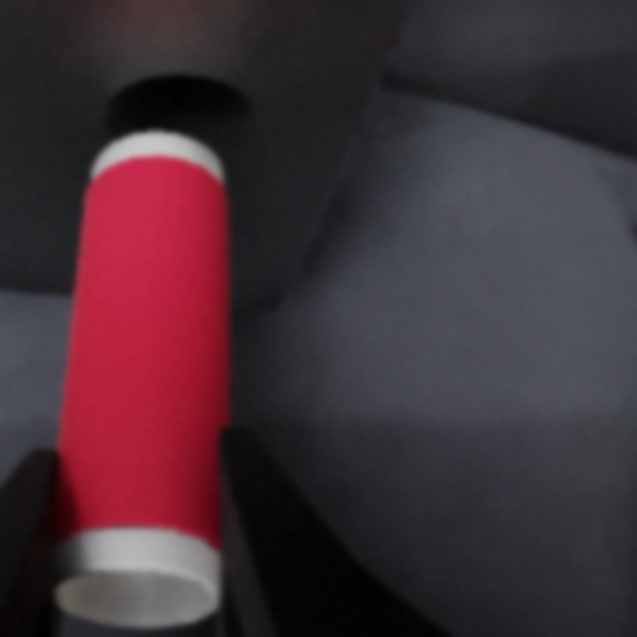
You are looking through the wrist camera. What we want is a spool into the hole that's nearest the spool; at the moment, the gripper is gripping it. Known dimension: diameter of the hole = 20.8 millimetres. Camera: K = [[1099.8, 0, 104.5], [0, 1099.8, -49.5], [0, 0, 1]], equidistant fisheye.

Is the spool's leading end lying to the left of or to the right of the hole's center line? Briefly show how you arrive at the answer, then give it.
Leading end at (158, 176), hole at (180, 121)
Gap along the axis ≈ 10.0 mm
Pushed straight in, it lands at (160, 113)
Its miss has a component of 19.8 px to the left
Scale that way ≈ 7.46 px/mm
Offset = 19.8 / 7.46 = 2.7 mm
Answer: left
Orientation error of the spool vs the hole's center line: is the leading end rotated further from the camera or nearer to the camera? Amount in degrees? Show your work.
If it were straight, the spool would be seen about 58° from end-on
It's seen about 46° from end-on
Its tail end leans 58 - 46 = 12° nearer to the camera, so its leading end points further from the camera
Answer: further, 12 degrees
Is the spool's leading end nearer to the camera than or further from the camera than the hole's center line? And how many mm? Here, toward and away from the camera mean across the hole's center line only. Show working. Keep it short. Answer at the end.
Leading end at (158, 176), hole at (180, 121)
Gap along the axis ≈ 10.0 mm
Pushed straight in, it lands at (160, 113)
Its miss has a component of 7.3 px nearer to the camera
Scale that way ≈ 4.31 px/mm
Offset = 7.3 / 4.31 = 1.7 mm
Answer: nearer, 1.7 mm
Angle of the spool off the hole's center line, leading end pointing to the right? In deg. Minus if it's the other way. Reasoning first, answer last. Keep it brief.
Leading end at (158, 176)
50 mm back along its center line: (139, 534)
If it were straight, that would be at (138, 563)
The difference has a component of 0.3 px to the right
At about 9.81 px/mm, that's 0.3 / 9.81 = 0.0 mm
Its tail end leans asin(0.0 / 50) = 0° that way
Answer: 0
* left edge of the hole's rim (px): (102, 118)
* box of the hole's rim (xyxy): [103, 74, 258, 163]
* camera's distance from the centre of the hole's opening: 14.9 cm
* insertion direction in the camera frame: [0.07, -0.72, 0.69]
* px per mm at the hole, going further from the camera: 4.3
